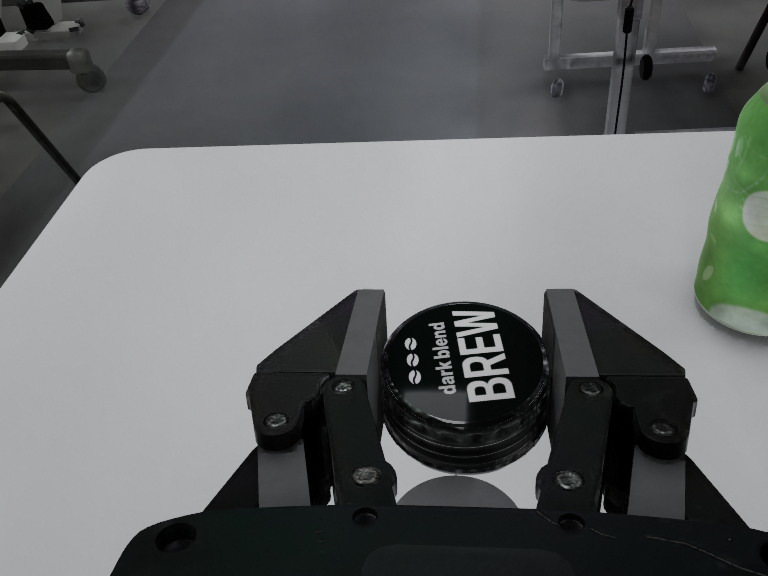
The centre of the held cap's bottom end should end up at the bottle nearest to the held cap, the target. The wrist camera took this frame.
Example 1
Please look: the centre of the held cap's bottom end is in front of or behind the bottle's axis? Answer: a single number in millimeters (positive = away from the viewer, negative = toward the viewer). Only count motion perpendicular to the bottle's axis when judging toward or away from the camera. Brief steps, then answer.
Lower end at (464, 407), bottle at (455, 535)
Gap along the axis ≈ 22.7 mm
Pushed straight on, it lands at (466, 466)
Its miss has a component of 69.5 px away from the viewer
Scale that way ≈ 3.56 px/mm
Offset = 69.5 / 3.56 = 19.5 mm
Answer: 19.5
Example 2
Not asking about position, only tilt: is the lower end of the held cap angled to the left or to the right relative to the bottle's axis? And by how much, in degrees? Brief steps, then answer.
Lower end at (464, 407)
10 mm back along its center line: (464, 380)
If it were straight, that would be at (463, 378)
The difference has a component of 0.6 px to the right
At about 4.47 px/mm, that's 0.6 / 4.47 = 0.1 mm
Its tail end leans asin(0.1 / 10) = 1° that way, so its lower end points to the left
Answer: 1 deg left
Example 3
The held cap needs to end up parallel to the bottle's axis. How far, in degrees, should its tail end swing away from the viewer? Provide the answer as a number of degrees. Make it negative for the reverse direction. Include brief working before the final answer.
If it were straight, the held cap would be seen about 40° from end-on
It's seen about 37° from end-on
Its tail end leans 40 - 37 = 3° toward the viewer, so its lower end points away from the viewer
Answer: 3
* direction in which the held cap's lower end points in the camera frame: [0.08, 0.72, 0.69]
